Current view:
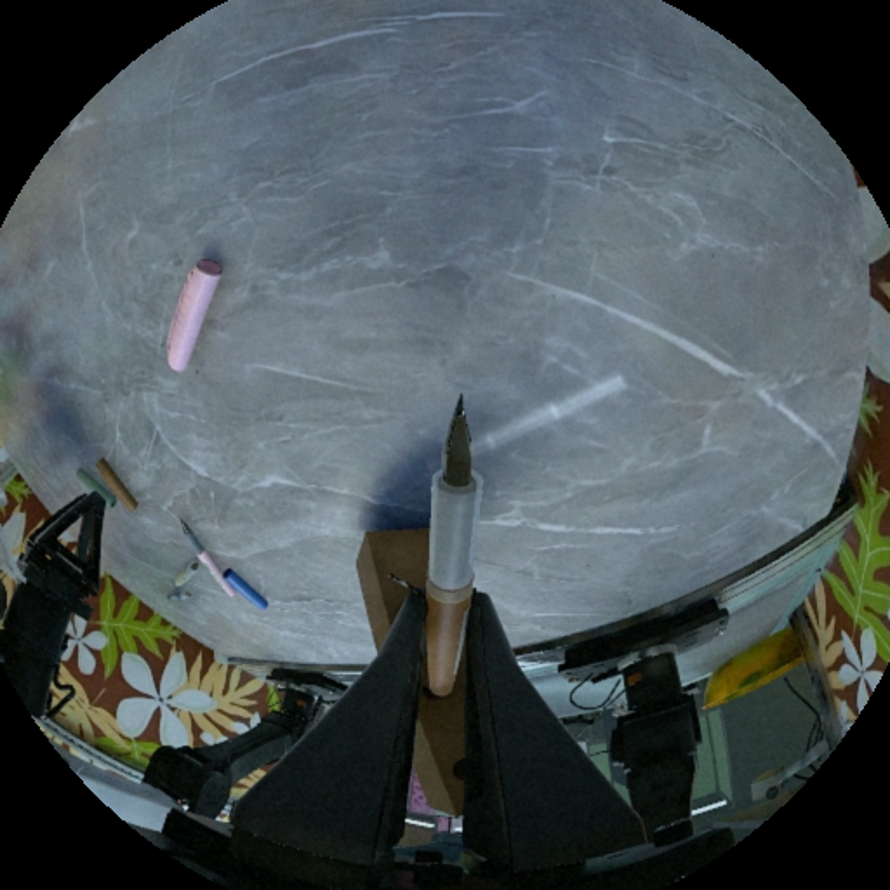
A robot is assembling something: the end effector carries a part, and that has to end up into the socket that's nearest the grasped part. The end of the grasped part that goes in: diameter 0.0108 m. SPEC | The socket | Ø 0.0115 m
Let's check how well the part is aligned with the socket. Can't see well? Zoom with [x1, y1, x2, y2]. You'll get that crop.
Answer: [360, 610, 540, 790]
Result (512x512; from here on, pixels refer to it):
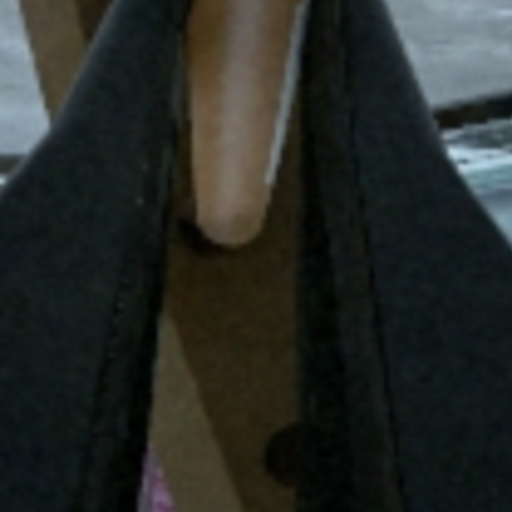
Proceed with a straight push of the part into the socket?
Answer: Not yet. Swing the part's rear end 18° right and 9° toward the bottom of the picture, pivoting on its leading end. Move the part 0.8 mm toward the top of the picture. Then guide it straight in.
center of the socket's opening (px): [212, 225]
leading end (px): [230, 220]
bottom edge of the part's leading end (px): [230, 248]
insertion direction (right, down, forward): [-0.36, 0.74, 0.58]
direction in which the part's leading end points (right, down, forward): [-0.04, 0.87, 0.48]
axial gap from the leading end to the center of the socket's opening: 8.7 mm
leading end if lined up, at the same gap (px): [231, 215]
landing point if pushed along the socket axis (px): [210, 229]
